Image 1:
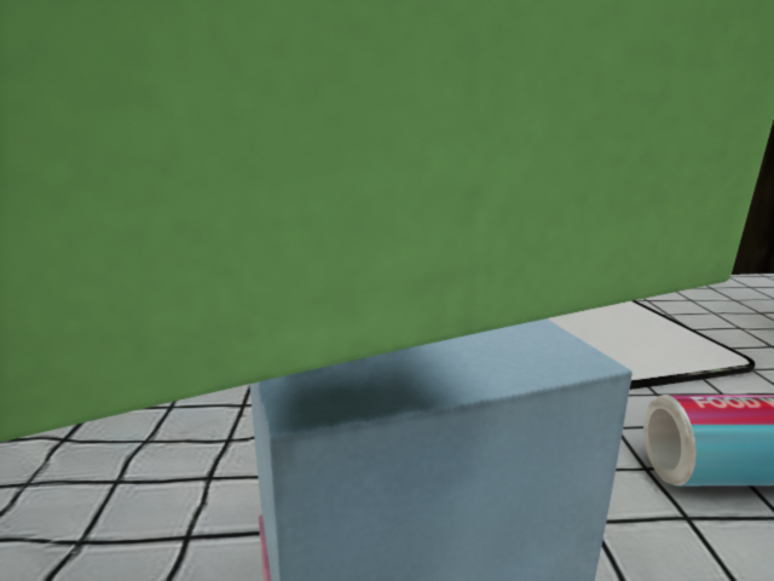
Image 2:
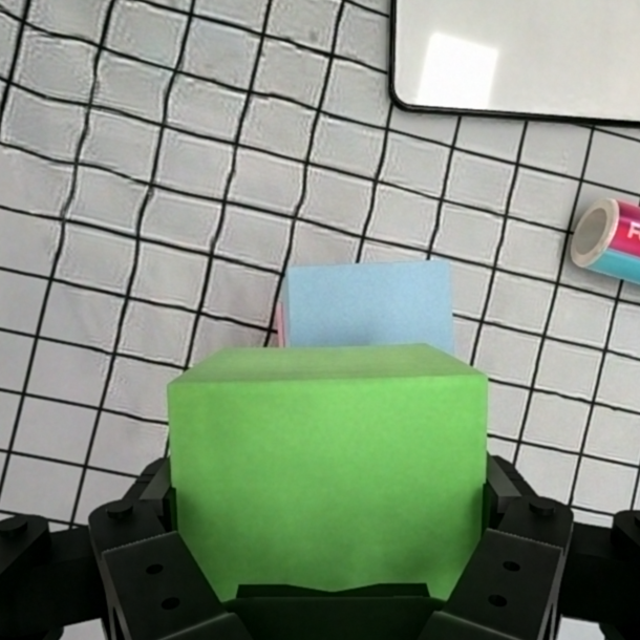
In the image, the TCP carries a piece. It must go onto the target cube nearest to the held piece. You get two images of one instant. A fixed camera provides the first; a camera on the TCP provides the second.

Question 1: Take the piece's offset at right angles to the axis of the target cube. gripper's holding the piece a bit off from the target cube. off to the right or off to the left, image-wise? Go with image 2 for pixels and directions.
to the left
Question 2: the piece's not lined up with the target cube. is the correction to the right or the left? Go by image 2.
to the right
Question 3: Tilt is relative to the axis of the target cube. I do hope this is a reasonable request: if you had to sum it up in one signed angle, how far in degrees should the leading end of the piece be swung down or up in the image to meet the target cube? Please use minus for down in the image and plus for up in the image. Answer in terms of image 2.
-7°
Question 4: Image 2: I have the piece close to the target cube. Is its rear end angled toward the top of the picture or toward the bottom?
Bottom
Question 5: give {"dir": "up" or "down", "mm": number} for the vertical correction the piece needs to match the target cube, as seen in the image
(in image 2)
{"dir": "up", "mm": 34.1}
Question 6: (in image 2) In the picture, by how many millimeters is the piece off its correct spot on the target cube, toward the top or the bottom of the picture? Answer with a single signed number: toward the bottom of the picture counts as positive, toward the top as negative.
+34.1 mm
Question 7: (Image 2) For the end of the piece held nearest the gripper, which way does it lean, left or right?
left
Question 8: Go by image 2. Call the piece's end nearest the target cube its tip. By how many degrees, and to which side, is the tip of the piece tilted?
6° to the right
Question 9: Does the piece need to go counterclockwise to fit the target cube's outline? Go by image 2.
Yes
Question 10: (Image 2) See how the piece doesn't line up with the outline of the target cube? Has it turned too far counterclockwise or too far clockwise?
clockwise
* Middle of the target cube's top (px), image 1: (403, 323)
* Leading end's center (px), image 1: (316, 232)
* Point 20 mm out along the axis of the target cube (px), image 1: (405, 240)
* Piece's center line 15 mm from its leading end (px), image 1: (303, 123)
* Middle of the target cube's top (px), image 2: (374, 347)
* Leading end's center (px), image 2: (326, 441)
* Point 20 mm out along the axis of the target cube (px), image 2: (385, 347)
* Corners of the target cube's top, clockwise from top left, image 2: (284, 265), (451, 258), (460, 425), (295, 439)
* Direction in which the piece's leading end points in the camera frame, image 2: [-0.02, -0.15, 0.99]
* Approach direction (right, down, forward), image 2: [-0.11, -0.03, 0.99]
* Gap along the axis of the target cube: 30.7 mm
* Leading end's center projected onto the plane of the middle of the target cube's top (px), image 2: (318, 428)
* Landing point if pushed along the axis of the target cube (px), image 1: (323, 417)
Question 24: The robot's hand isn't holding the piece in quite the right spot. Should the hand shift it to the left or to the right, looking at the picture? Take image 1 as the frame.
It should shift it to the right.
